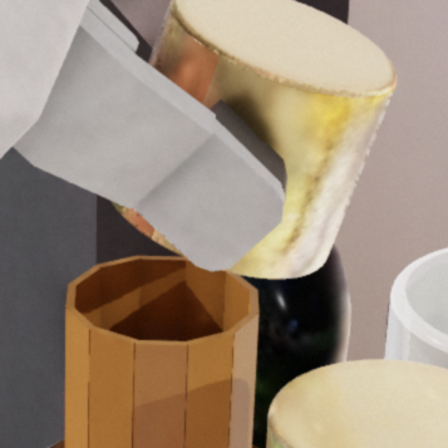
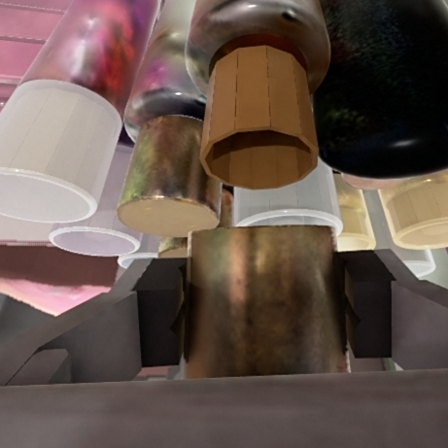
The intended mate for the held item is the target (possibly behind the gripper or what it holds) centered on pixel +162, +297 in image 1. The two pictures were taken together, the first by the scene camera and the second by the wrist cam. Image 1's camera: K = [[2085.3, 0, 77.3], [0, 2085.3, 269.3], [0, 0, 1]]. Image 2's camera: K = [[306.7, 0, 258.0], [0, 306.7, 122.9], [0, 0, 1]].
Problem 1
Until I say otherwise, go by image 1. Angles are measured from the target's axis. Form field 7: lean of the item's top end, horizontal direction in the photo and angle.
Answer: Right, 17°

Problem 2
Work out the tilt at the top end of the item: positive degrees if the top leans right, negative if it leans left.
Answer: +17°

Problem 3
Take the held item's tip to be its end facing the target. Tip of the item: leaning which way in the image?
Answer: Left

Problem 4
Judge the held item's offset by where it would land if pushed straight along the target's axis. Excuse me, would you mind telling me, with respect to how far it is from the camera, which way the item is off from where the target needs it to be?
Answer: Too near the camera

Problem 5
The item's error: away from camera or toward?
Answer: Toward the camera.

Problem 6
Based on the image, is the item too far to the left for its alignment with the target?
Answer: No

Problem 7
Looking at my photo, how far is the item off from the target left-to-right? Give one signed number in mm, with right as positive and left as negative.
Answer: +8.8 mm

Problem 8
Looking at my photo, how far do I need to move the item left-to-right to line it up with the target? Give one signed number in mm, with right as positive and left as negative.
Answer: -8.8 mm
